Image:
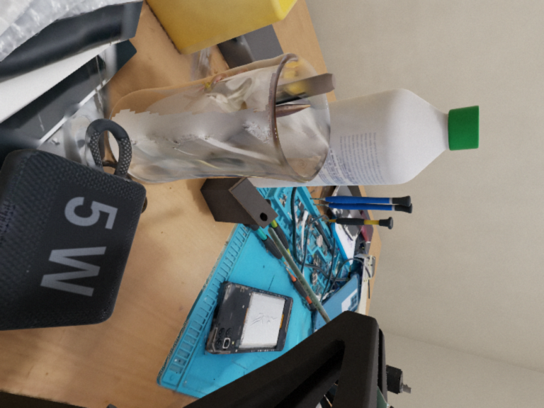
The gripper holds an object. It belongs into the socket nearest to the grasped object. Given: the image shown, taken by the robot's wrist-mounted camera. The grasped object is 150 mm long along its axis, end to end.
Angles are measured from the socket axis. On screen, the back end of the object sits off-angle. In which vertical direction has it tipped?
Down
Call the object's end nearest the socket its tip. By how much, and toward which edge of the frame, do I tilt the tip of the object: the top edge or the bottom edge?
14.1° toward the bottom edge
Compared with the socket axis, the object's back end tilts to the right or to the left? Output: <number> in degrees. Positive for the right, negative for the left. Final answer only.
1.5
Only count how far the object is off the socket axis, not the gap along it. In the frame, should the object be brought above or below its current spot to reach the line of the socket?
Above
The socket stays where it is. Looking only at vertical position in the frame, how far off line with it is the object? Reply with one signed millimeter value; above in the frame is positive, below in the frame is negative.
-6.1 mm
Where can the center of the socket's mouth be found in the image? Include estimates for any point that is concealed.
[263, 217]
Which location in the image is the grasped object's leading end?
[270, 229]
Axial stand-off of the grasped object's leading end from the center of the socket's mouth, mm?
Hard to tell when looking along the axis: about 12 to 38 mm. A look from the side would settle it.
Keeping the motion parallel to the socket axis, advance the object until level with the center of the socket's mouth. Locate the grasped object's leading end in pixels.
[262, 224]
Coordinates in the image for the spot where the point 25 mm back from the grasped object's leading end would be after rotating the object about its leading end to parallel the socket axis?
[278, 235]
